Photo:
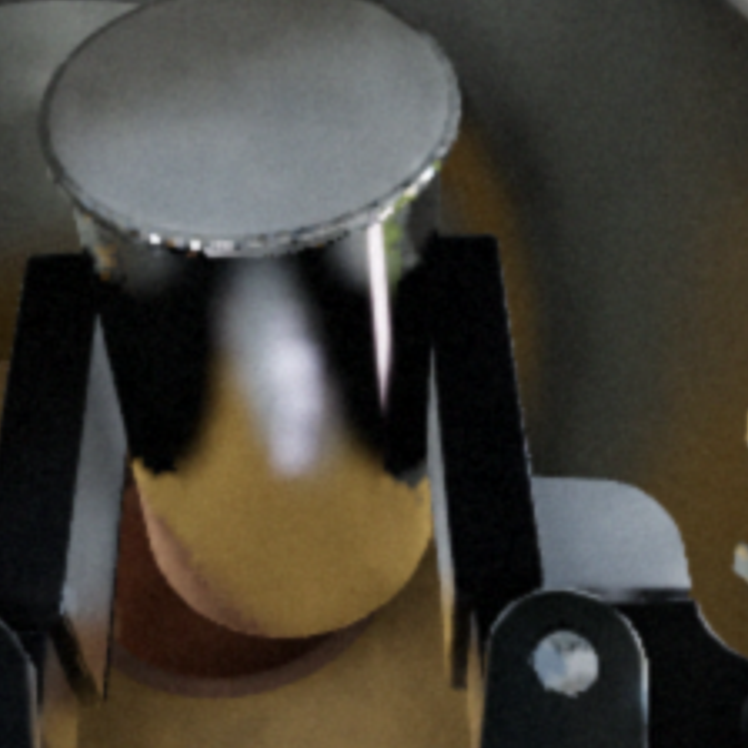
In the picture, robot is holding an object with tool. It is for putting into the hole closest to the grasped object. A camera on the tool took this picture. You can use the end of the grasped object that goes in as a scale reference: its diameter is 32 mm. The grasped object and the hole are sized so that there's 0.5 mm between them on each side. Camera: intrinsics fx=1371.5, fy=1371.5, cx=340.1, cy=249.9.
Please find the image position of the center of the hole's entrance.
[231, 551]

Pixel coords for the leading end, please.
[291, 514]

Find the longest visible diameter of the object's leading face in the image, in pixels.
282 px

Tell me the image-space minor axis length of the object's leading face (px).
235 px

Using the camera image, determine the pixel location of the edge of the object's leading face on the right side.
[429, 492]

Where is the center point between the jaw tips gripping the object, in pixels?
[271, 297]

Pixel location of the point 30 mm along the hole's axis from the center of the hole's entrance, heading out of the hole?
[199, 369]

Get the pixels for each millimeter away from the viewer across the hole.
7.0

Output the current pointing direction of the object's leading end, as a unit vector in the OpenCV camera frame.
[0.03, 0.71, 0.70]

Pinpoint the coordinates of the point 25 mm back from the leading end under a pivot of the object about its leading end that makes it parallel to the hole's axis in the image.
[272, 358]

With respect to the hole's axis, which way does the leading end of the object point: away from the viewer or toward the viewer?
away

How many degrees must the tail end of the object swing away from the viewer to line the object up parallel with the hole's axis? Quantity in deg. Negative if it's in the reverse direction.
4

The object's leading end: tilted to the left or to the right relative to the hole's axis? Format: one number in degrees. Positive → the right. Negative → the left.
-1

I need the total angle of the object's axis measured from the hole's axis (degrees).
4 degrees
